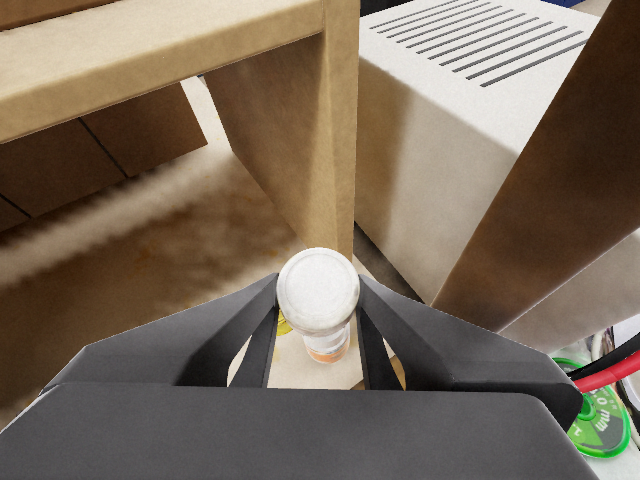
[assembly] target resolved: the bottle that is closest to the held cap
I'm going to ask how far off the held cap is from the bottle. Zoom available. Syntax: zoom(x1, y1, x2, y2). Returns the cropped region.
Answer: zoom(240, 240, 420, 420)
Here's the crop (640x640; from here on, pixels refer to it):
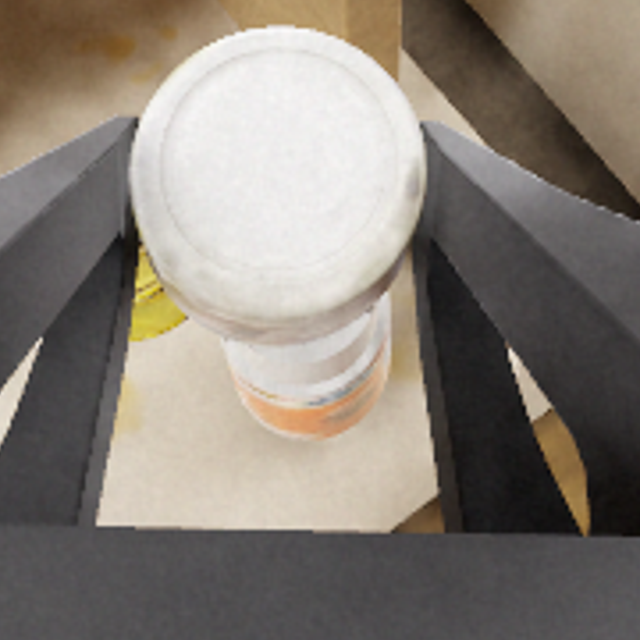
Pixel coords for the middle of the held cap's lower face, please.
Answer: [277, 201]
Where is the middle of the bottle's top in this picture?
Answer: [299, 281]
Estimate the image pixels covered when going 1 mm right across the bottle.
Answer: 6.6
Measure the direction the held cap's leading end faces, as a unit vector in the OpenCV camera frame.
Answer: [-0.01, 0.49, 0.87]
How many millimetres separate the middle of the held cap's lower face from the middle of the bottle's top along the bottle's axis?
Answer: 44.1 mm
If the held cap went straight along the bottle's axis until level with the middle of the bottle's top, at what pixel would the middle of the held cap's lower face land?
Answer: [301, 325]
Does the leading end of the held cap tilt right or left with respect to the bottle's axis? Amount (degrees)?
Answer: left, 4°
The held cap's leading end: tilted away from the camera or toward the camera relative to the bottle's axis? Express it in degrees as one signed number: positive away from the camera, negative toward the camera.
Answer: 7
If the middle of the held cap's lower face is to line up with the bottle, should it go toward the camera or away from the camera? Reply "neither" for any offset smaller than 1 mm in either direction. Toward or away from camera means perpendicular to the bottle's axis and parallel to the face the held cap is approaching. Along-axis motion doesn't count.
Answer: away
